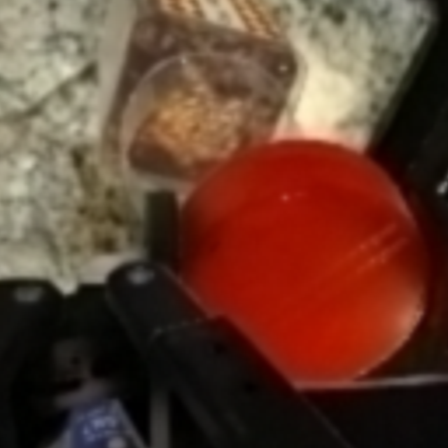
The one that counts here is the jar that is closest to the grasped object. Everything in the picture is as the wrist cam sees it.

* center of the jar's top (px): (217, 169)
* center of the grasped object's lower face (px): (291, 248)
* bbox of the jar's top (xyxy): [124, 84, 307, 244]
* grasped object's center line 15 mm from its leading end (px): (301, 285)
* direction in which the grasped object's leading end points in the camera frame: [-0.04, -0.45, 0.89]
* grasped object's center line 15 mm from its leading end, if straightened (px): (306, 287)
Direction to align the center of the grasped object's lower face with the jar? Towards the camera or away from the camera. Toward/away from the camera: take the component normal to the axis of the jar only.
towards
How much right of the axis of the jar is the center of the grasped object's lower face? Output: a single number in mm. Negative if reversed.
11.1
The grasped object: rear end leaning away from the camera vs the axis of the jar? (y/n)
no
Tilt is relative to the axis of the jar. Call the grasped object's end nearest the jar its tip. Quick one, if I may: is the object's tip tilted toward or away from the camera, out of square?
Away
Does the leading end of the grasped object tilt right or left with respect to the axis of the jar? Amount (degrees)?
2.9 degrees right
